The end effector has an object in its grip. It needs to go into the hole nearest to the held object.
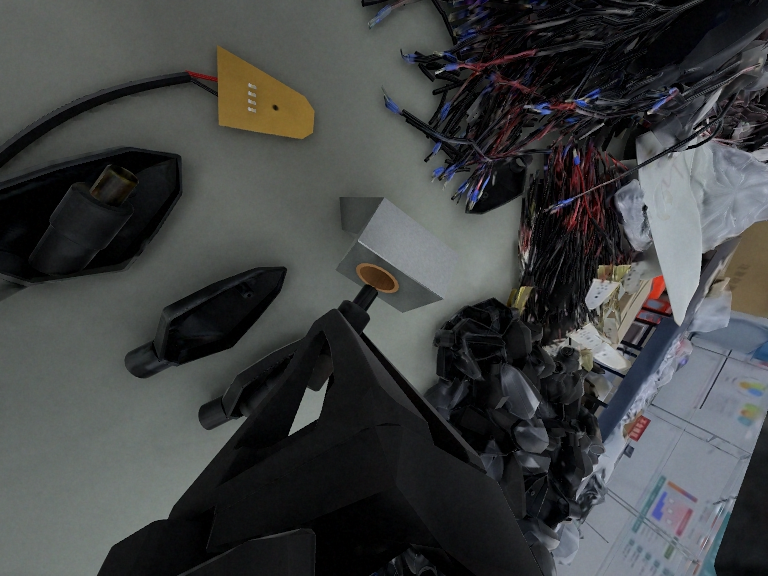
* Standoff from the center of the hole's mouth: 6 mm

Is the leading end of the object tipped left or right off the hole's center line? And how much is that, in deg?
7.0° right

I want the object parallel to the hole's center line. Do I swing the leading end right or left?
Left
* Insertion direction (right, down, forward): [0.40, -0.81, 0.43]
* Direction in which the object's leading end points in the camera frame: [0.53, -0.78, 0.35]

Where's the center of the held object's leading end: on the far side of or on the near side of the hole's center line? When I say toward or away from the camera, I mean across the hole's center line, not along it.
Far side

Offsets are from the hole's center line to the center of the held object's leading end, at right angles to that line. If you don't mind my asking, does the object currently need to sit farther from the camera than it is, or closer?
closer
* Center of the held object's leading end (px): [371, 288]
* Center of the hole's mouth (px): [377, 279]
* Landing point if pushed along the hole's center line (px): [375, 280]
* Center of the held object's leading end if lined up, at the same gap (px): [372, 287]
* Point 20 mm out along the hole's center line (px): [361, 309]

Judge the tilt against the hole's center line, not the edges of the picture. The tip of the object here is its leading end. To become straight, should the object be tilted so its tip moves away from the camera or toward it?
It should be tilted so its tip moves away from the camera.

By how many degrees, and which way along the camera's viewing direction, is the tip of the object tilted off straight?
5.7° toward the camera
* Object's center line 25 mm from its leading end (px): [345, 326]
